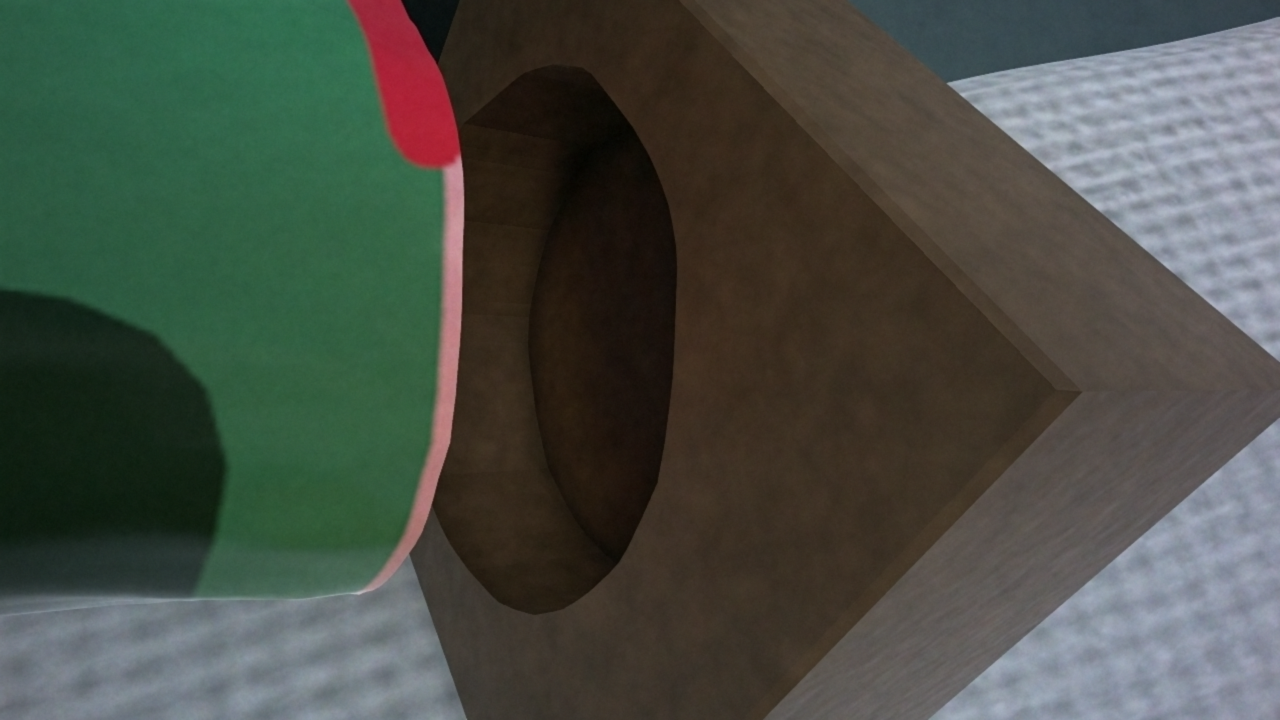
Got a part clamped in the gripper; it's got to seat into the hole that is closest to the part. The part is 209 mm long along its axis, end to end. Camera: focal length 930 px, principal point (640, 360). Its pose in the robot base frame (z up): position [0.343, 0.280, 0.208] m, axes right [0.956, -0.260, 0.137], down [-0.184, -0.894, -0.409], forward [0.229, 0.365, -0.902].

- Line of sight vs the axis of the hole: 61°
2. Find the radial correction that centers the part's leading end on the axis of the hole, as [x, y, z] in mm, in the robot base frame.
[-1.0, -4.2, -2.1]
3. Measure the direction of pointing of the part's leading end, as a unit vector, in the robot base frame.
[0.91, 0.00, -0.42]
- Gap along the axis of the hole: 23.1 mm
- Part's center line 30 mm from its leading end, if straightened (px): (69, 277)
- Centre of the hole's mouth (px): (512, 338)
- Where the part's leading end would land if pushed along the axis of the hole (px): (513, 303)
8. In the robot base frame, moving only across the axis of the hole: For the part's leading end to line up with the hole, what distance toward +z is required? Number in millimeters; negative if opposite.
-2.1
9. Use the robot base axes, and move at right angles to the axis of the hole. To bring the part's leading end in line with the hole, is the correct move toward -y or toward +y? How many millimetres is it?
-y, 4.2 mm
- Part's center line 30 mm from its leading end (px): (68, 281)
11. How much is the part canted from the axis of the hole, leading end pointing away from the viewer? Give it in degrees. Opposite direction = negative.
-1
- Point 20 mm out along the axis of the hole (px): (373, 333)
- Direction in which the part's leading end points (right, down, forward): [0.81, 0.00, 0.59]
